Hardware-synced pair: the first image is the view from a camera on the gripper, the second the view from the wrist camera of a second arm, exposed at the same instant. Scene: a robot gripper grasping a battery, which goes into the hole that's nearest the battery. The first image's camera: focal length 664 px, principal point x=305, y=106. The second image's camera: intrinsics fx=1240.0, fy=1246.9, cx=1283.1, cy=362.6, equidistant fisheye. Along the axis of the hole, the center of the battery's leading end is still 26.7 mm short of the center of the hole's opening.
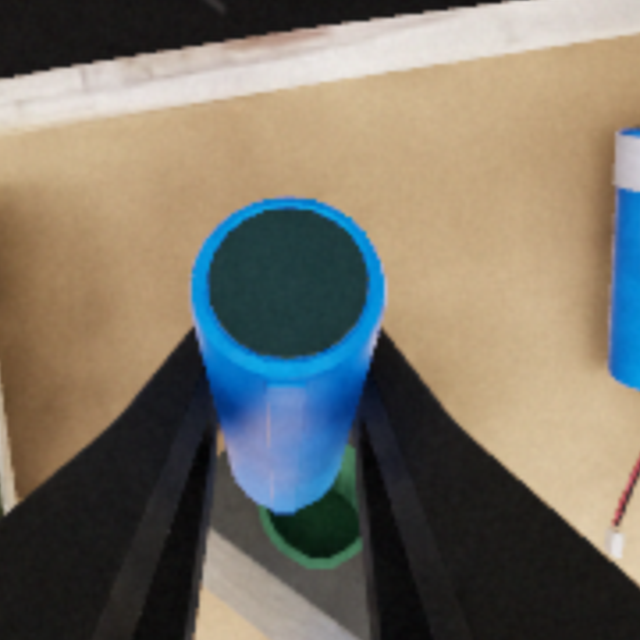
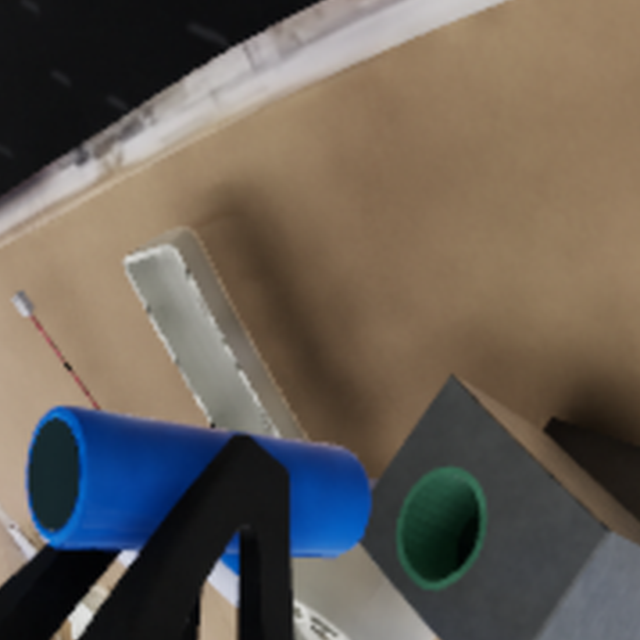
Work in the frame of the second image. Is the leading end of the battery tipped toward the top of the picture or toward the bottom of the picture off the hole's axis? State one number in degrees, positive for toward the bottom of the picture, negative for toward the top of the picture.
-13.0
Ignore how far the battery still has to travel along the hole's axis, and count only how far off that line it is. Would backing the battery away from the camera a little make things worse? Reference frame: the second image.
Yes
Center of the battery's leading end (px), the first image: x=285, y=448
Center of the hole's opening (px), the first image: x=318, y=497
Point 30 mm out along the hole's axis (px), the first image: x=324, y=428
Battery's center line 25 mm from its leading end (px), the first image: x=286, y=410
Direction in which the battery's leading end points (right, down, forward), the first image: [-0.03, 0.64, 0.76]
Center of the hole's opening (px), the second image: x=440, y=527
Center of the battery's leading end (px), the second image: x=337, y=502
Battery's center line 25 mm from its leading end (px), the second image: x=253, y=495
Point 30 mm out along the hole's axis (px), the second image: x=354, y=488
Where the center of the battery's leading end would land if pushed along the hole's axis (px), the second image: x=413, y=536
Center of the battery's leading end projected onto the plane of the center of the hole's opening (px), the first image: x=284, y=509
